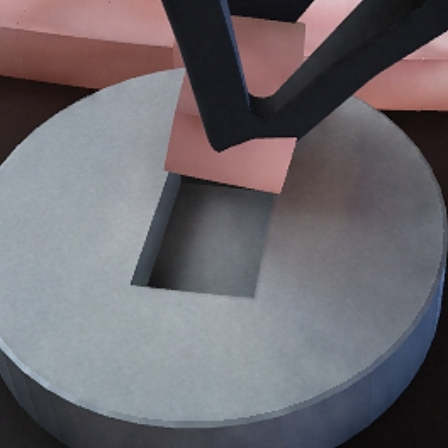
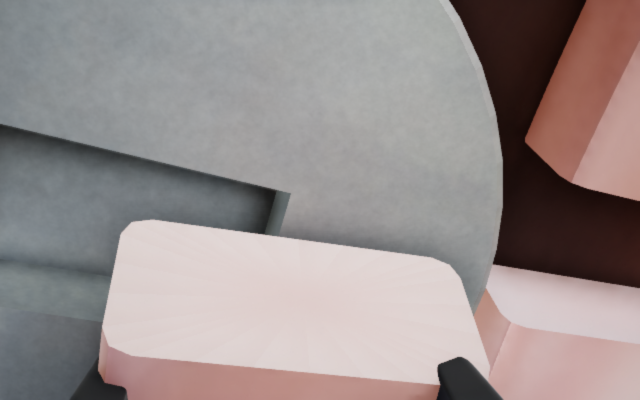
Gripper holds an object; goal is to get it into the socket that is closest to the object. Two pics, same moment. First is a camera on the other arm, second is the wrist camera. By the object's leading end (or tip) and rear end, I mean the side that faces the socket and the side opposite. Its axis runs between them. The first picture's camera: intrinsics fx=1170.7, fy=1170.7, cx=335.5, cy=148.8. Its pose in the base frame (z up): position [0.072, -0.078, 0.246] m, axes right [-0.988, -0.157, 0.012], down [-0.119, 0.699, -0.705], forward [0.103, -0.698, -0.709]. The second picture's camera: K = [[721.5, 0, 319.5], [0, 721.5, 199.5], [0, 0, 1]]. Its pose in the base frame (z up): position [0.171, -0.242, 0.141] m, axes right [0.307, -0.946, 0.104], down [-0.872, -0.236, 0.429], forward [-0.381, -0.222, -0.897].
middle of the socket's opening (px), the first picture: [211, 218]
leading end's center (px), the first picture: [231, 126]
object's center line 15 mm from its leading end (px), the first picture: [243, 76]
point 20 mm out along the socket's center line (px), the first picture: [204, 153]
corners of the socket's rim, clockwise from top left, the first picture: [173, 147], [284, 158], [253, 298], [129, 285]
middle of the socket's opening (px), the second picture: [116, 243]
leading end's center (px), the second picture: [277, 310]
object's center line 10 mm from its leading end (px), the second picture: [280, 375]
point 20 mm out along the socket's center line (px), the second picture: [87, 336]
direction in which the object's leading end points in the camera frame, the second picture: [-0.08, -0.62, 0.78]
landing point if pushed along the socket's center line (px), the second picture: [274, 278]
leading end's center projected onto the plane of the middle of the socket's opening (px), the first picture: [232, 150]
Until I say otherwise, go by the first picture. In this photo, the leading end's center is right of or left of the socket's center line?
right
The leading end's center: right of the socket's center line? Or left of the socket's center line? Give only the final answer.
right
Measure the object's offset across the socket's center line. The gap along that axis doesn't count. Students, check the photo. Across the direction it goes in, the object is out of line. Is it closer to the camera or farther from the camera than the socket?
Farther
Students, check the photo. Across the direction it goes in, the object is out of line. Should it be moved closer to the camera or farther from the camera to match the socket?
Closer
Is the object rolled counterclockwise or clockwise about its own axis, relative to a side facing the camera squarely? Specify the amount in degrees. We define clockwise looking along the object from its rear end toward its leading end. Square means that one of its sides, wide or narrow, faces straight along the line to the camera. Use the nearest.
counterclockwise, 3 degrees
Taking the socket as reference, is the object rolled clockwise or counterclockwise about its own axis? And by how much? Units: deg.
counterclockwise, 4 degrees
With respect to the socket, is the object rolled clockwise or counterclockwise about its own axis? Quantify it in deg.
counterclockwise, 4 degrees
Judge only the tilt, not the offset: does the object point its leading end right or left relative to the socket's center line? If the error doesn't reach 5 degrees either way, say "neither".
left
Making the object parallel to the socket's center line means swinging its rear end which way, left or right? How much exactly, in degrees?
left, 13 degrees
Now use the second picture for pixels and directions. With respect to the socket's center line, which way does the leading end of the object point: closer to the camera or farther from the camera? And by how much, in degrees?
closer, 13 degrees
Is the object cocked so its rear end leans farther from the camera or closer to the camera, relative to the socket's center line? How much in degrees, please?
farther, 13 degrees
